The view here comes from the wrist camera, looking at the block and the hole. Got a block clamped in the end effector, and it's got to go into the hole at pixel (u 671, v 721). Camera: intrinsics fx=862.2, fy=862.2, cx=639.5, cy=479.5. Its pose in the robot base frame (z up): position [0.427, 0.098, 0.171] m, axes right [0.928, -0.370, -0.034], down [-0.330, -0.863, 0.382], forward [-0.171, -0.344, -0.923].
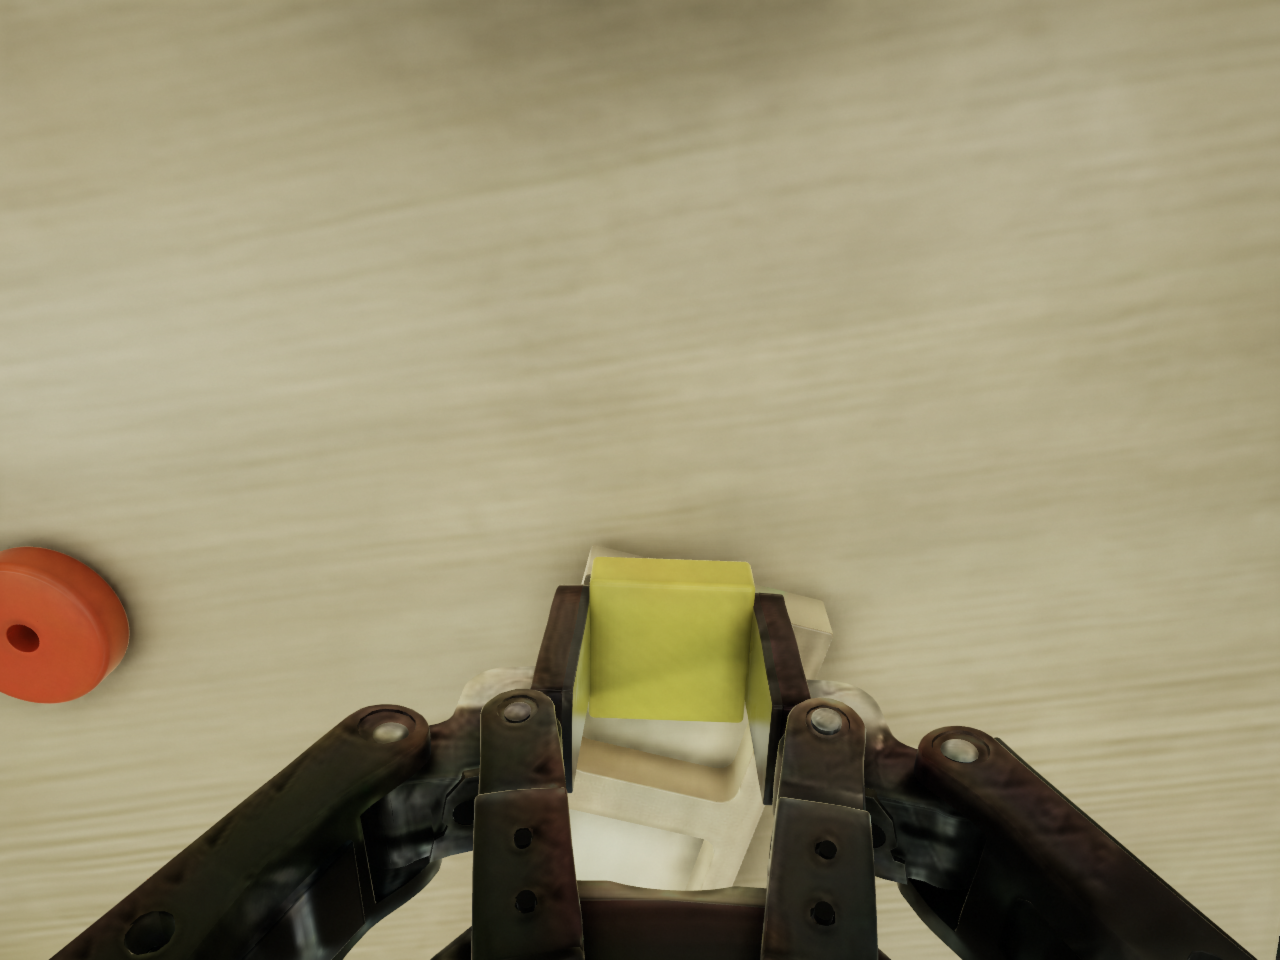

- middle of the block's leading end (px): (668, 625)
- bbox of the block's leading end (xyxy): [591, 554, 750, 692]
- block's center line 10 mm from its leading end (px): (669, 653)
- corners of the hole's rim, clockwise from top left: (605, 627), (785, 670), (732, 806), (565, 768)
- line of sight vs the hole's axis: 38.1 degrees
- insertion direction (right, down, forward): [0.03, -0.38, 0.92]
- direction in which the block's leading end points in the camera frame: [0.02, -0.38, 0.92]
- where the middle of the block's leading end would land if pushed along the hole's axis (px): (668, 617)
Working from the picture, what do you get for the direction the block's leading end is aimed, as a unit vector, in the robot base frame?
[-0.01, 0.00, -1.00]
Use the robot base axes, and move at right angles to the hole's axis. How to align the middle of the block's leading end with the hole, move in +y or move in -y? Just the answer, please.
-y
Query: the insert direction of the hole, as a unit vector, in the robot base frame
[0.00, 0.00, -1.00]
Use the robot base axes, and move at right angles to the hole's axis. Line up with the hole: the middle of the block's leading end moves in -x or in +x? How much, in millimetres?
-x, 9 mm
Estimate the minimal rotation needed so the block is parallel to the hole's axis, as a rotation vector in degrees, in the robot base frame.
[0, -1, 0]
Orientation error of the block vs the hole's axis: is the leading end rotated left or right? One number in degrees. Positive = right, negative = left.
-0.9
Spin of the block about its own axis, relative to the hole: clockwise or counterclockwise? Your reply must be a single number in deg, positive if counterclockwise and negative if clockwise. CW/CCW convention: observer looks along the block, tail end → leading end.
12.8
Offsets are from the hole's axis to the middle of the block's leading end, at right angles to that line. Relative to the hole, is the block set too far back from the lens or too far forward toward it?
Too far forward toward the lens, 27 mm.
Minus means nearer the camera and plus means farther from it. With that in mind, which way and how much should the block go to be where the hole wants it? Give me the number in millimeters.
+27 mm
